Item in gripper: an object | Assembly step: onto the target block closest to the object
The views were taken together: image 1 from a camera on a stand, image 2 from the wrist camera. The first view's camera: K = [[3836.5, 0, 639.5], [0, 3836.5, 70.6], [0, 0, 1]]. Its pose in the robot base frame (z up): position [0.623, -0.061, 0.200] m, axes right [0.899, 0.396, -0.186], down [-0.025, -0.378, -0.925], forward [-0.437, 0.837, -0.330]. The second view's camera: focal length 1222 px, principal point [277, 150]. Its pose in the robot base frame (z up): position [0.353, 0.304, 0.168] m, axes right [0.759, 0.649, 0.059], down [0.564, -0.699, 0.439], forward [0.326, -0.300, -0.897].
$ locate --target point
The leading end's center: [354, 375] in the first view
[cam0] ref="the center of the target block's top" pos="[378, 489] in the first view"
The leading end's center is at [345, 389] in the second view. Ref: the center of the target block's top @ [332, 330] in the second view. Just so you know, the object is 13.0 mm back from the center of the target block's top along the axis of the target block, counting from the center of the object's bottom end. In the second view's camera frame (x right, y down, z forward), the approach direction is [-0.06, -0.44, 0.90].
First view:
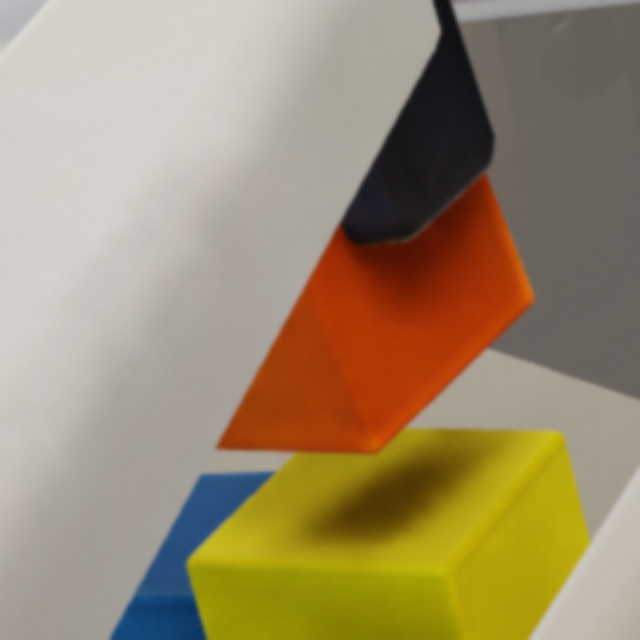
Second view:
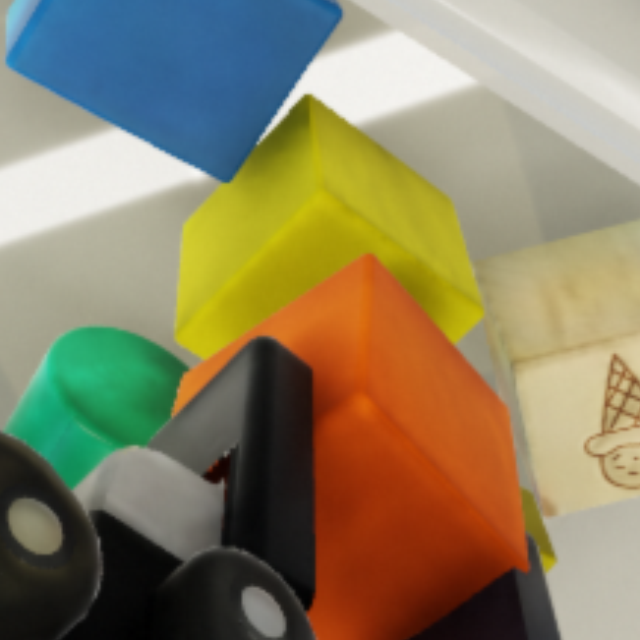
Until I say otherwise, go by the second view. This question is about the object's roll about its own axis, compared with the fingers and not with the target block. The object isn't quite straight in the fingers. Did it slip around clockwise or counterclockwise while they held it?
It slipped around clockwise, 9 degrees.

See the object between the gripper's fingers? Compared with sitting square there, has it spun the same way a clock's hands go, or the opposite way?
It has spun the same way as a clock's hands, by 9°.

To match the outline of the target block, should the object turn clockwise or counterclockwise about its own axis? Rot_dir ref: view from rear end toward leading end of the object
counterclockwise

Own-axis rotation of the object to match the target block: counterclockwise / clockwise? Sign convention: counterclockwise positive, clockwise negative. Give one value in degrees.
10

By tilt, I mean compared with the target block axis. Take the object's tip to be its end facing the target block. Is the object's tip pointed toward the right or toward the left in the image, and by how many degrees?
Toward the right, 8°

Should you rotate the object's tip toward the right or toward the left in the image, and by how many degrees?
Toward the left, 8°
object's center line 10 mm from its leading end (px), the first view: [321, 291]
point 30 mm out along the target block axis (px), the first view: [316, 224]
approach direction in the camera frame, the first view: [0.19, 0.93, 0.33]
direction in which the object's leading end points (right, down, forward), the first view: [0.31, 0.88, 0.36]
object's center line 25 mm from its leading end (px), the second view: [339, 536]
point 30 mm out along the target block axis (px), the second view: [359, 484]
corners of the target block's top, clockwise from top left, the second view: [320, 188], [492, 316], [343, 455], [171, 344]
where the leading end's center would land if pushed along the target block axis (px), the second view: [334, 329]
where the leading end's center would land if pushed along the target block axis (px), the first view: [380, 488]

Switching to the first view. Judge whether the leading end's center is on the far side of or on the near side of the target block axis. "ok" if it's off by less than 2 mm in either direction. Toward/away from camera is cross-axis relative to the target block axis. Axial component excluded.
ok

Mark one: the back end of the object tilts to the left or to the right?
left

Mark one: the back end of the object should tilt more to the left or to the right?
right
